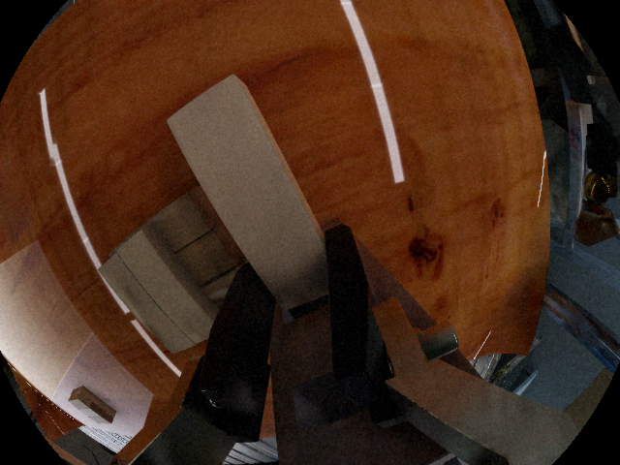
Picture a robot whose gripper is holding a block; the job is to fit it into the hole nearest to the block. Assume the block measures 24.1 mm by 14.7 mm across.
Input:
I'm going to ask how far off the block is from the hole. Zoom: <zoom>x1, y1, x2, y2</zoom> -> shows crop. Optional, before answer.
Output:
<zoom>80, 60, 450, 430</zoom>
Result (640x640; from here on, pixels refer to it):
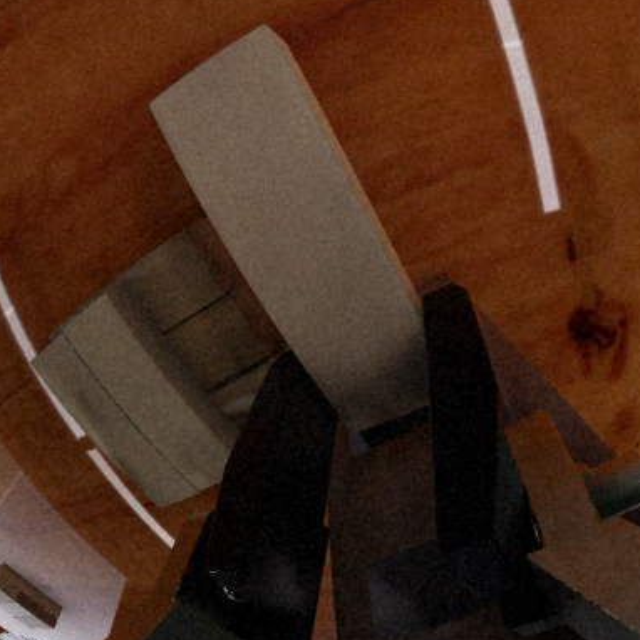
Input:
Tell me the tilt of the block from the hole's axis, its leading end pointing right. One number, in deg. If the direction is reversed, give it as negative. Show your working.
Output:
Leading end at [402, 394]
50 mm back along its center line: [280, 185]
If it were straight, that would be at [283, 183]
The difference has a component of 3.9 px left
At about 5.65 px/mm, that's 3.9 / 5.65 = 0.7 mm
Its back end leans asin(0.7 / 50) = 1° that way, so its leading end points right
Answer: +1
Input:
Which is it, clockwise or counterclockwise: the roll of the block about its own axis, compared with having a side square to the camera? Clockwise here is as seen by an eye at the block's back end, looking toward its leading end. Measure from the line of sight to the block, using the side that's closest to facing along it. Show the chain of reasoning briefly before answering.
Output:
Across its leading end, its midline runs from [354, 413] to [453, 373]
Square to the camera, that would run from [355, 422] to [448, 365]
So it's rolled about 16° clockwise
Answer: clockwise
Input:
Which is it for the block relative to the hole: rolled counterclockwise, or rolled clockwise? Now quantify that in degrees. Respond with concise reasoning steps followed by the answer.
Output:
Across its leading end, its midline runs from [354, 413] to [453, 373]
Matched to the hole, that would run from [354, 418] to [451, 369]
So it's rolled about 8° clockwise
Answer: 8° clockwise
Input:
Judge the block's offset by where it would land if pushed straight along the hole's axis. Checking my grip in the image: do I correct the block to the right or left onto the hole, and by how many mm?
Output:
Left, 3.7 mm
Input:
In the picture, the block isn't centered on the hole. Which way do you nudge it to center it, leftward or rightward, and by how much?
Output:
Leftward, 3.7 mm
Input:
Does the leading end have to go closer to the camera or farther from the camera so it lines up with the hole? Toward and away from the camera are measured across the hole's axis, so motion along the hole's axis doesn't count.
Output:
farther
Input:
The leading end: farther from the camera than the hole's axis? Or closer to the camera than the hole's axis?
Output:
closer
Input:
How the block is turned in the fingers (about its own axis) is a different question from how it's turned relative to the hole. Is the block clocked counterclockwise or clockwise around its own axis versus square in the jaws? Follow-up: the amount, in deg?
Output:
0°
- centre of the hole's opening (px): [395, 414]
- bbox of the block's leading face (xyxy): [352, 355, 459, 435]
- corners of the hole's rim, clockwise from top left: [347, 417], [434, 375], [451, 410], [351, 457]
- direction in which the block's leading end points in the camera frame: [0.43, 0.82, 0.38]
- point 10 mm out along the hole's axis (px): [377, 385]
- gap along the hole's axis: 8.3 mm
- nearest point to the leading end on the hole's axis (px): [380, 390]
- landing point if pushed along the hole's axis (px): [417, 420]
